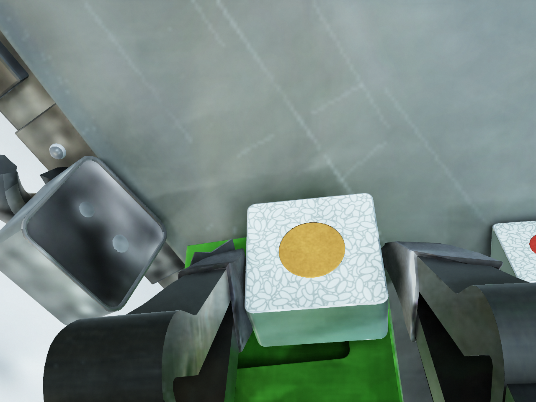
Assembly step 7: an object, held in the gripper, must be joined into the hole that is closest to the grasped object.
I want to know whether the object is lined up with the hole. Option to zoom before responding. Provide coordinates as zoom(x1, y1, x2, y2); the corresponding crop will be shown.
zoom(160, 72, 490, 402)
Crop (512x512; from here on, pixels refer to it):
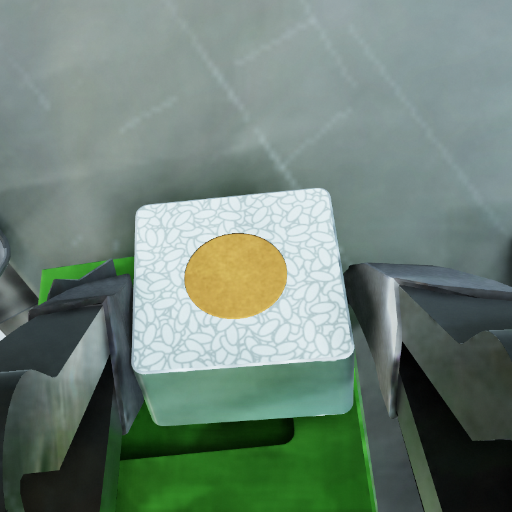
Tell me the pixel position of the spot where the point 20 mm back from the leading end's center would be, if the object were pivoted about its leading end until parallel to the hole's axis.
[226, 279]
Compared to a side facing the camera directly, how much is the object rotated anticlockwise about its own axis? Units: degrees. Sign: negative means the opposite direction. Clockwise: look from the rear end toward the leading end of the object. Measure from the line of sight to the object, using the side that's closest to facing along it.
-5
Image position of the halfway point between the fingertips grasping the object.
[240, 283]
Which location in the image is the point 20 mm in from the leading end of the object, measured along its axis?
[236, 277]
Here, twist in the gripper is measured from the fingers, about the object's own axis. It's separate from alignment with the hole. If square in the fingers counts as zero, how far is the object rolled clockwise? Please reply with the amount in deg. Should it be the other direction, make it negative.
0
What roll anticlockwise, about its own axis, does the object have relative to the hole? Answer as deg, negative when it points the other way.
0
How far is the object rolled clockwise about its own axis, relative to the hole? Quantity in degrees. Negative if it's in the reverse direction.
0
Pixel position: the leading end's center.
[245, 334]
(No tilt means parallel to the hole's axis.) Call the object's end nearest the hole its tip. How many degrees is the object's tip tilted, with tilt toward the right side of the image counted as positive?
-5°
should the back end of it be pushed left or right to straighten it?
left
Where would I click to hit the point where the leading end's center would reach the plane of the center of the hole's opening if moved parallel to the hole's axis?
[249, 344]
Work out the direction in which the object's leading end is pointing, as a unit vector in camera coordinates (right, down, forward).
[0.15, 0.63, 0.76]
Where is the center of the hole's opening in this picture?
[192, 363]
